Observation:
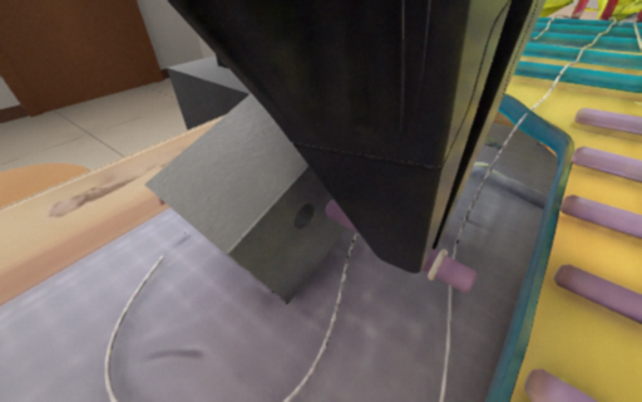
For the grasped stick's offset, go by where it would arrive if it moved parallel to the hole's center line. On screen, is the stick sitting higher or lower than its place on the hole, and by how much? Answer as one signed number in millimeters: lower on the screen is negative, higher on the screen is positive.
+6.0 mm

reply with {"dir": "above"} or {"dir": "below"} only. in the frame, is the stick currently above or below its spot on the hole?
{"dir": "above"}

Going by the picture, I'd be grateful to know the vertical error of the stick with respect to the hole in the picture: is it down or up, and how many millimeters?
Up, 6.0 mm

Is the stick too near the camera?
No

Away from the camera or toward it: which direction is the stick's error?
Away from the camera.
